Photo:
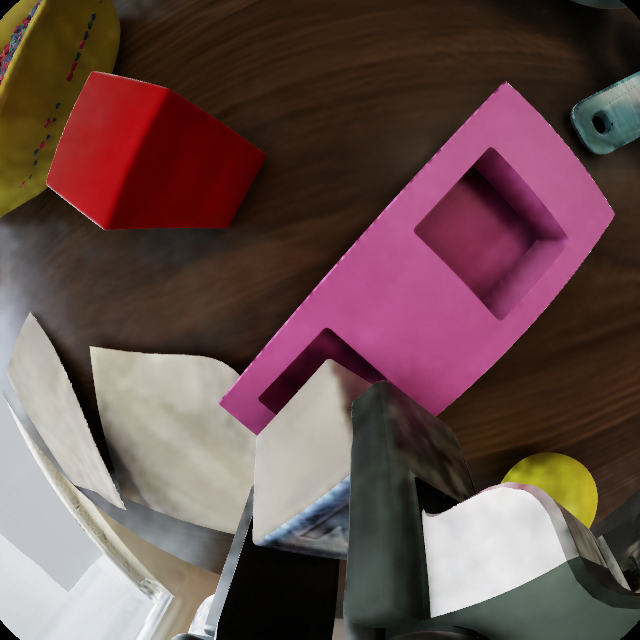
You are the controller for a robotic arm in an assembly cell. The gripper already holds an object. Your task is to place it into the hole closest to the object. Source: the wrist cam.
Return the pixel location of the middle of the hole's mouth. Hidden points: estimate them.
[334, 403]
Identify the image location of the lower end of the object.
[337, 424]
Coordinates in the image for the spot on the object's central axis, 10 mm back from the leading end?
[346, 455]
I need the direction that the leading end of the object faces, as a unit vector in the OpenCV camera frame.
[-0.14, -0.39, 0.91]
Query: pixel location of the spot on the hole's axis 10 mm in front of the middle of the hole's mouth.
[328, 425]
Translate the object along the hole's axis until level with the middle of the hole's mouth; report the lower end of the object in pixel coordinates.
[340, 409]
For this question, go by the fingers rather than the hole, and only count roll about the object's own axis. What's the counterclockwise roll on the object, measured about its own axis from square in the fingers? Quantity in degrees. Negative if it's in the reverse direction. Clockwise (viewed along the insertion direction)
1
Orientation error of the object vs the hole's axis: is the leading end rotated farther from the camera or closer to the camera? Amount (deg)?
6° closer
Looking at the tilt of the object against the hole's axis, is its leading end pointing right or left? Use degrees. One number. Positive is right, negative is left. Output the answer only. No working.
-18
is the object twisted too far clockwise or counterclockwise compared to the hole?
counterclockwise
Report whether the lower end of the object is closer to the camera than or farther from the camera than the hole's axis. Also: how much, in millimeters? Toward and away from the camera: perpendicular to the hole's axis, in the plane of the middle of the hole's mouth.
1.3 mm farther
